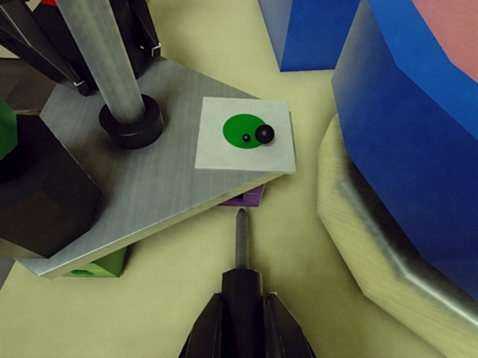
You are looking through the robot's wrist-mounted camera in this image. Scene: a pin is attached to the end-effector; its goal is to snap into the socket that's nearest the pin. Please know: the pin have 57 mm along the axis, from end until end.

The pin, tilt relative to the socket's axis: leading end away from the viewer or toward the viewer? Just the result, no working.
away
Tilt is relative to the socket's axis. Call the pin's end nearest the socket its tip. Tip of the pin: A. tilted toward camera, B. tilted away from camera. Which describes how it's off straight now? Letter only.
B
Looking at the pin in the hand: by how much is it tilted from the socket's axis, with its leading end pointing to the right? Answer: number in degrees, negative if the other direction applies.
0
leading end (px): (241, 208)
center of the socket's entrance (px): (236, 196)
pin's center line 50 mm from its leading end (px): (241, 342)
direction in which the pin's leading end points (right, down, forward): [0.01, -0.76, 0.66]
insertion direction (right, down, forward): [0.02, -0.85, 0.52]
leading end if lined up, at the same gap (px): (236, 207)
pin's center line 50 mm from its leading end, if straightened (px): (239, 344)
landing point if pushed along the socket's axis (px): (241, 198)
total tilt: 10 degrees
